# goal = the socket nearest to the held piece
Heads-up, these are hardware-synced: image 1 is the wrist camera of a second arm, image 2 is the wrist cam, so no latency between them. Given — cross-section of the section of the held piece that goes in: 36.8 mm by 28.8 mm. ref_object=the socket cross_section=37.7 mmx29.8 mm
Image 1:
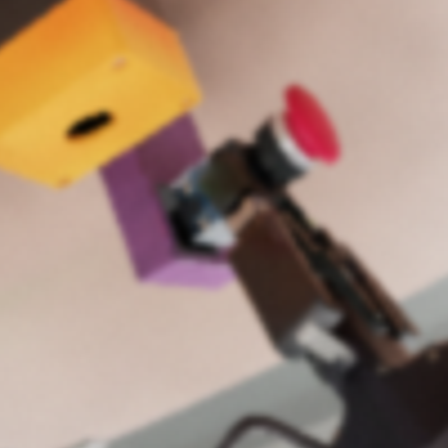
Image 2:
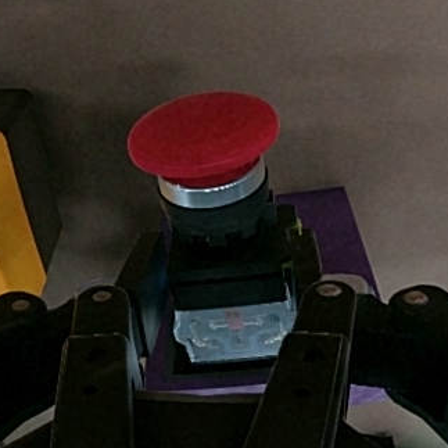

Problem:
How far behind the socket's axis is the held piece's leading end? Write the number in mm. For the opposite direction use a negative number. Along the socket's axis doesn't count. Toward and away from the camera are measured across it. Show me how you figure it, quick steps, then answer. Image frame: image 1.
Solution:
Image 1: leading end at (195, 219), socket at (188, 220)
Image 2: leading end at (243, 330), socket at (230, 334)
Let g be the gap along the axis, d the offset away from image 1's camera, and s the offset downward in image 1
s ≈ 1.5 mm
In image 1 it looks 3.3 mm out along the axis: 0.91 g + 0.41 d = 3.3
In image 2 it looks 4.4 mm across the axis (right is positive): 0.98 d + 0.17 s = 4.4
Solving: g = 1.7 mm, d = 4.2 mm
Final answer: 4.2

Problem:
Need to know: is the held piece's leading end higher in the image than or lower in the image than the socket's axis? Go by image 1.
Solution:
lower

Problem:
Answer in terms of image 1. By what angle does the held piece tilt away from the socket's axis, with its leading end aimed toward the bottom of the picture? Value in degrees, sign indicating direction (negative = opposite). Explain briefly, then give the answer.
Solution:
Leading end at (195, 219)
50 mm back along its center line: (273, 157)
If it were straight, that would be at (278, 166)
The difference has a component of 9.9 px toward the top of the picture
At about 2.3 px/mm, that's 9.9 / 2.3 = 4.3 mm
Its tail end leans asin(4.3 / 50) = 5° that way, so its leading end points toward the bottom of the picture
Final answer: 5

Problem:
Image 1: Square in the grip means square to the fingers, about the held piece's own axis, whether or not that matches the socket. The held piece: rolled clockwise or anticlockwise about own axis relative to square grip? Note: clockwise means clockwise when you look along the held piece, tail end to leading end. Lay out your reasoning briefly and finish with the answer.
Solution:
Across its leading end, its midline runs from (183, 192) to (207, 247)
Square in the fingers, that would run from (184, 192) to (207, 247)
So it's rolled about 2° anticlockwise
Final answer: anticlockwise

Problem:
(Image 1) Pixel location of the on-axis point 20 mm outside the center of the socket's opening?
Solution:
(221, 199)

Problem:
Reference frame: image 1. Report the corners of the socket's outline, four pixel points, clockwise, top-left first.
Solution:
(158, 186), (196, 194), (217, 253), (180, 247)

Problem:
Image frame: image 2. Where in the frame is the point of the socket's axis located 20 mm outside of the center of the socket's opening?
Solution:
(221, 296)

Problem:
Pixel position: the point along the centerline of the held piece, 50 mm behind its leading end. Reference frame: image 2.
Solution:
(218, 210)

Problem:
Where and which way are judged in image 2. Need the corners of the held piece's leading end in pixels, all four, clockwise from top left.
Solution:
(197, 304), (287, 295), (295, 358), (193, 367)

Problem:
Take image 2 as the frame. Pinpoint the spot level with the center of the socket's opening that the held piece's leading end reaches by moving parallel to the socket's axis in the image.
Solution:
(243, 333)

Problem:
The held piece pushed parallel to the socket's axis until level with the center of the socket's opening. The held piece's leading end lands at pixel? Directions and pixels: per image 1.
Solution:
(192, 221)
